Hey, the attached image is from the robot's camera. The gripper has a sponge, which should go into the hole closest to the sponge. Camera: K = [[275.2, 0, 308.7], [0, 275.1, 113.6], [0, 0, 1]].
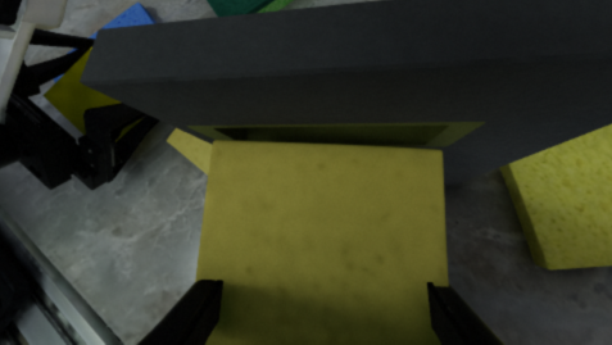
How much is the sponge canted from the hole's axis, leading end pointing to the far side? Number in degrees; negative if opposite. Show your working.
If it were straight, the sponge would be seen about 77° from end-on
It's seen about 81° from end-on
Its tail end leans 81 - 77 = 4° to the far side, so its leading end points to the near side
Final answer: -4
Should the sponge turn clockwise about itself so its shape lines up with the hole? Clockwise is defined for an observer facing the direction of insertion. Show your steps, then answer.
Across its leading end, its midline runs from [224, 144] to [428, 152]
Matched to the hole, that would run from [231, 147] to [433, 149]
So it's rolled about 10° clockwise
Final answer: No
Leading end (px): [324, 148]
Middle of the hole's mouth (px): [325, 136]
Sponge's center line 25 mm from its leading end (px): [322, 227]
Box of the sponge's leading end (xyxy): [217, 139, 439, 155]
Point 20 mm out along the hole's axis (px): [323, 199]
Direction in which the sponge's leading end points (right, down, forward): [0.04, -0.96, 0.27]
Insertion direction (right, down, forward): [0.05, -0.94, 0.34]
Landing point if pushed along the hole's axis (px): [325, 138]
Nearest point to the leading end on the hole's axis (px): [325, 146]
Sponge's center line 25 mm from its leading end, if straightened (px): [322, 227]
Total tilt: 4°
